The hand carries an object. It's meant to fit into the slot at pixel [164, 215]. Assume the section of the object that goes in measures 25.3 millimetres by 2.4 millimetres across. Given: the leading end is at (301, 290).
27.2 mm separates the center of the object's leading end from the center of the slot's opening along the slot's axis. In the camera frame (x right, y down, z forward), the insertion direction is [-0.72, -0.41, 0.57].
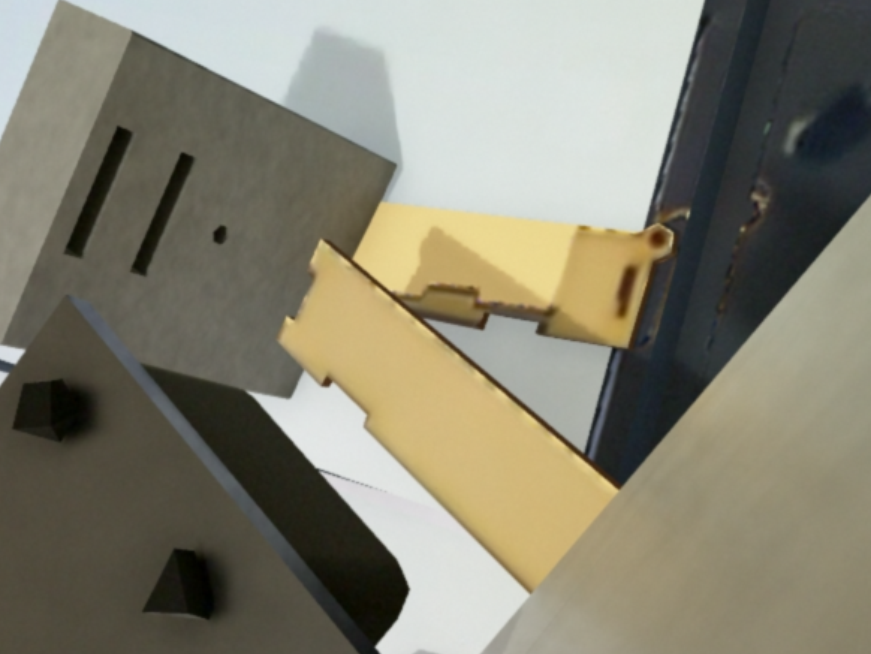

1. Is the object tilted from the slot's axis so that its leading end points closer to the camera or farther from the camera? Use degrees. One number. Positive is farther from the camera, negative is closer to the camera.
4.0

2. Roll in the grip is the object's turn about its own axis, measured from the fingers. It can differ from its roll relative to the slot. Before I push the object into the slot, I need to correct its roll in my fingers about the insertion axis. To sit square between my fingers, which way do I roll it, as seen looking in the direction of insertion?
Clockwise

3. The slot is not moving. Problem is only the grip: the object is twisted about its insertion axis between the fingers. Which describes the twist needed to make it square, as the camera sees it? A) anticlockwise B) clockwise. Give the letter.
B

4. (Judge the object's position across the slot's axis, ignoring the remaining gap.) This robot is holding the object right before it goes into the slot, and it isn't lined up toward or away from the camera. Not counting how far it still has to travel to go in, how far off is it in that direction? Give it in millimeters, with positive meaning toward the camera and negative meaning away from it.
-19 mm

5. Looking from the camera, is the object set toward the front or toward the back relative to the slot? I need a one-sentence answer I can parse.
It is set toward the back.

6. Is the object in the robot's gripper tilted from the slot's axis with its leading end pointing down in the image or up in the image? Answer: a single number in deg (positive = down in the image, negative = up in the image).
-9.0

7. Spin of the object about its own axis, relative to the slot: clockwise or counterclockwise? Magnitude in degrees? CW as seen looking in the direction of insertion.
counterclockwise, 8.7°
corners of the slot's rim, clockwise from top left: (181, 151), (198, 158), (147, 277), (129, 272)
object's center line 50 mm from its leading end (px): (439, 419)
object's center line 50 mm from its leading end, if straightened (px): (472, 389)
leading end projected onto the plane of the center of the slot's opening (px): (225, 245)
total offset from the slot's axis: 19 mm
